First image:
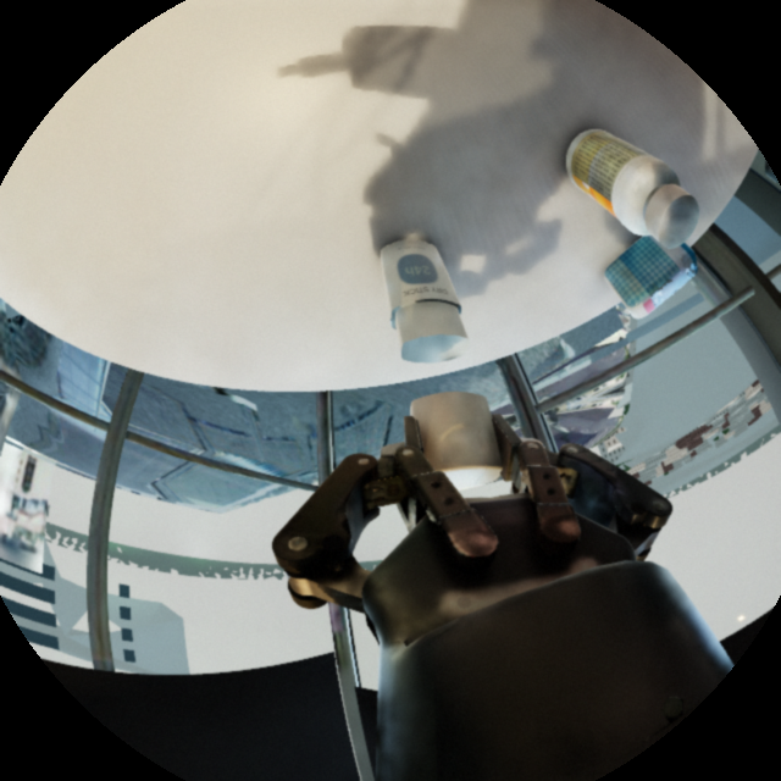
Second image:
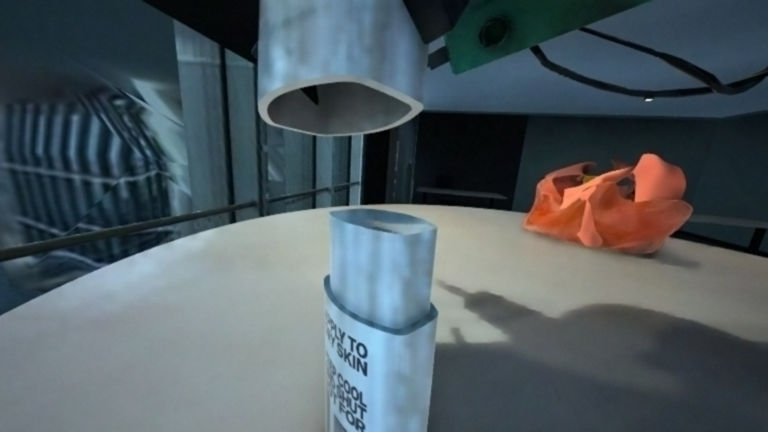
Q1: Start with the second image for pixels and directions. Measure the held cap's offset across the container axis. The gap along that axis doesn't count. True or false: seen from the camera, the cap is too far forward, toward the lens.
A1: True
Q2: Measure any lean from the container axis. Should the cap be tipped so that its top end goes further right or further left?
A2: left
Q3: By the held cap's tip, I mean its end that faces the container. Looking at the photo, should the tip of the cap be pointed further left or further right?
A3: It should be pointed further right.
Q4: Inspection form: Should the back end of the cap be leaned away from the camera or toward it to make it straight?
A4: The back end should be leaned 7.3° toward the camera.
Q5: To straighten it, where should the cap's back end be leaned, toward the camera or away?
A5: It should be leaned toward the camera.
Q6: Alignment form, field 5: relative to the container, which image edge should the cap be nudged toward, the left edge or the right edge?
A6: Right edge
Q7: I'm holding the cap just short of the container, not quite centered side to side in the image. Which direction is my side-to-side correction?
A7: Rightward.
